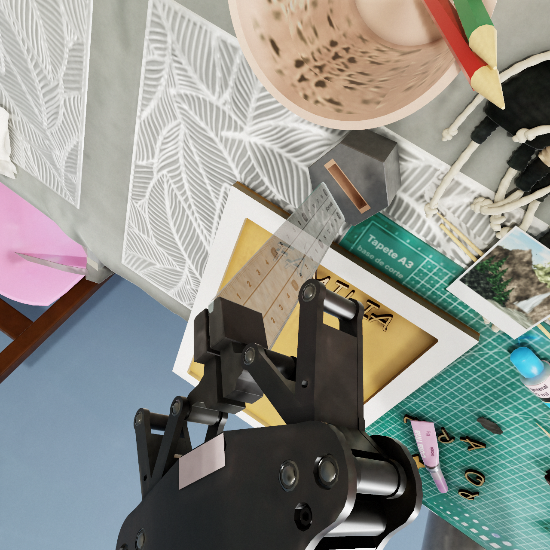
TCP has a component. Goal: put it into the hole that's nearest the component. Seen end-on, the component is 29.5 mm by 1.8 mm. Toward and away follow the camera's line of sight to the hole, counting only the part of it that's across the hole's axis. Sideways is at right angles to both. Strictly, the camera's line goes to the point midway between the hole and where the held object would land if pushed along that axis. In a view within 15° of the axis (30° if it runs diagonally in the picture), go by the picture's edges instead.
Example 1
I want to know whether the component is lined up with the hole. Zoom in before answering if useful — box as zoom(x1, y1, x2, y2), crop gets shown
zoom(230, 120, 420, 310)
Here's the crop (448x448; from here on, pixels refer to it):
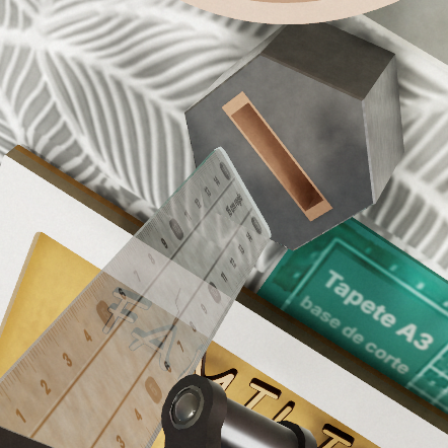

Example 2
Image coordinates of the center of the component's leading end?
[244, 190]

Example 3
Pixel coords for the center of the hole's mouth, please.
[277, 158]

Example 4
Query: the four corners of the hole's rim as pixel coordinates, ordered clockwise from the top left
[230, 115], [248, 102], [323, 200], [305, 211]

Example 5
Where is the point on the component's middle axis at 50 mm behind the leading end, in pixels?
[202, 249]

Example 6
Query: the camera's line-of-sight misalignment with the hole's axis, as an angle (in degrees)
30.8°

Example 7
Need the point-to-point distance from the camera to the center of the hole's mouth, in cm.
28.6 cm

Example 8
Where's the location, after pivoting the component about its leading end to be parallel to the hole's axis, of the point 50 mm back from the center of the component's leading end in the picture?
[175, 280]

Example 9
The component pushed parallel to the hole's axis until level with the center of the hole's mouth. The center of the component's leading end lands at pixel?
[250, 183]

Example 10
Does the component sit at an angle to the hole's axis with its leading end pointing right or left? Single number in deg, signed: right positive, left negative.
-0.7

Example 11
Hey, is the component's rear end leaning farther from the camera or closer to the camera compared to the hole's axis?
closer

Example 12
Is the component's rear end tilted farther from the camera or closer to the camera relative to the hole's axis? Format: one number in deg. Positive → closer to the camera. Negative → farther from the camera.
+13.3

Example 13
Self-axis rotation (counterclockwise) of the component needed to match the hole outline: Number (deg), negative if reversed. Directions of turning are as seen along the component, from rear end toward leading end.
+7.3

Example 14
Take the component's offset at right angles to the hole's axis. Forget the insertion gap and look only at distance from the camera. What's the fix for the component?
Move it toward the camera.
